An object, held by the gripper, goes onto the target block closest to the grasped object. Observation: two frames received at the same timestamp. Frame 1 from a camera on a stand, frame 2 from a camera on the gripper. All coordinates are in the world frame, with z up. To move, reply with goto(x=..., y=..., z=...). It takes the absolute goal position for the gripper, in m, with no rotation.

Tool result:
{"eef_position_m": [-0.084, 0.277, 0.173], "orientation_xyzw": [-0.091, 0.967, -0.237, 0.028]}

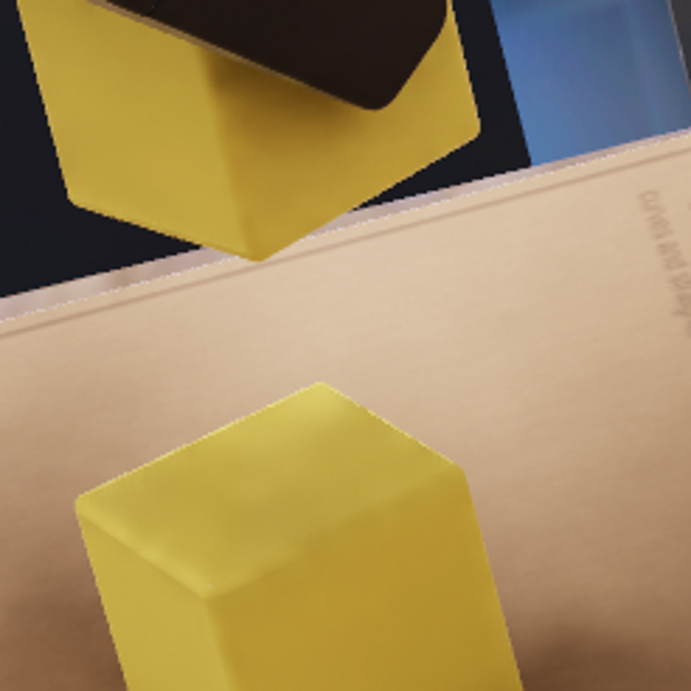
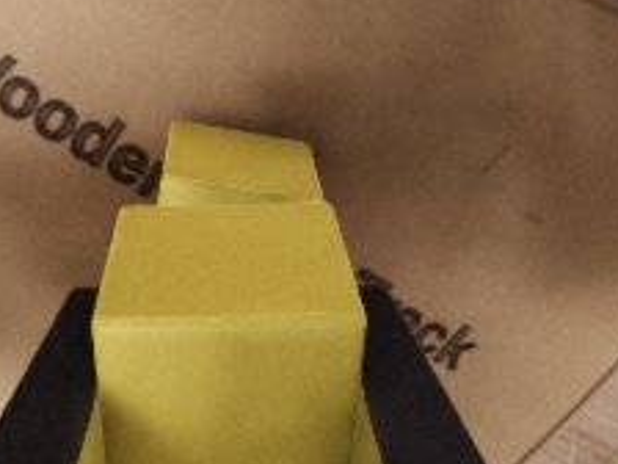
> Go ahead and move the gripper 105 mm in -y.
goto(x=-0.084, y=0.172, z=0.173)
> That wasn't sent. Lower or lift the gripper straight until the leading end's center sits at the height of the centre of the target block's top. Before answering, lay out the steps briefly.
Now at [-0.084, 0.277, 0.173]
Move by [0.000, 0.000, -0.024]
x: -0.084 + 0.000 = -0.084
y: 0.277 + 0.000 = 0.277
z: 0.173 - 0.024 = 0.149
Answer: goto(x=-0.084, y=0.277, z=0.149)
